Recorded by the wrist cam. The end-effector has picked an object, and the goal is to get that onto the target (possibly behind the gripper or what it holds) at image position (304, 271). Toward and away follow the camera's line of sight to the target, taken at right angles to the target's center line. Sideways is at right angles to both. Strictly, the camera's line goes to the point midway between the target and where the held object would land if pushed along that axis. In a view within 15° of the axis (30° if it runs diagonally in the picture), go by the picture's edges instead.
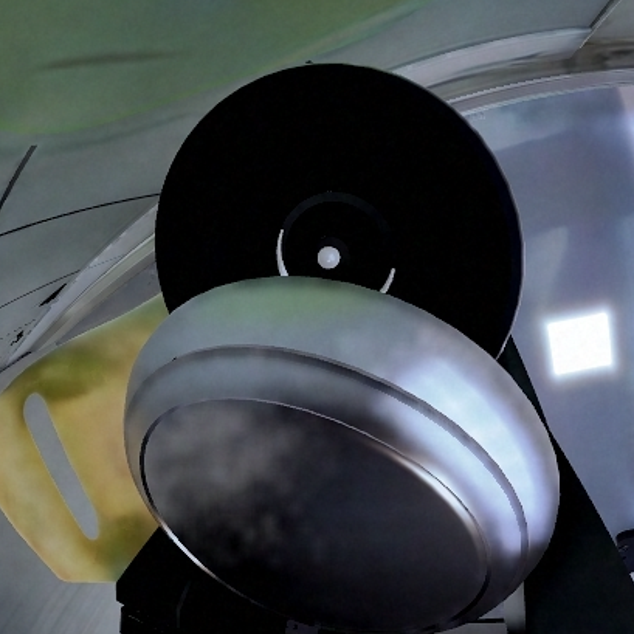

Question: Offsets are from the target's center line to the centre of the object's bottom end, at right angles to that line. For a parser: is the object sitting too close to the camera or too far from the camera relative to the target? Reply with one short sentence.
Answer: It is too far from the camera.
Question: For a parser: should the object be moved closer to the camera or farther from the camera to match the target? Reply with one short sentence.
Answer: It should be moved closer to the camera.
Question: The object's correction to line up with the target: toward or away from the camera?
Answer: Toward
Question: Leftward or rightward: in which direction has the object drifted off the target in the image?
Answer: Rightward
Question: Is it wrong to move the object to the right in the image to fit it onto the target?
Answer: Yes
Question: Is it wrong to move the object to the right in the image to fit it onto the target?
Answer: Yes
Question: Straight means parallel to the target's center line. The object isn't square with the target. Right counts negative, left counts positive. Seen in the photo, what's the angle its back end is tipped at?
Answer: -1.5°
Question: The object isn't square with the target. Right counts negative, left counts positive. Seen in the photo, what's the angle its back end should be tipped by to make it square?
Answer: 1.5°
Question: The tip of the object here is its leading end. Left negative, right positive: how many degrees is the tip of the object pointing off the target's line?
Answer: -1.5°
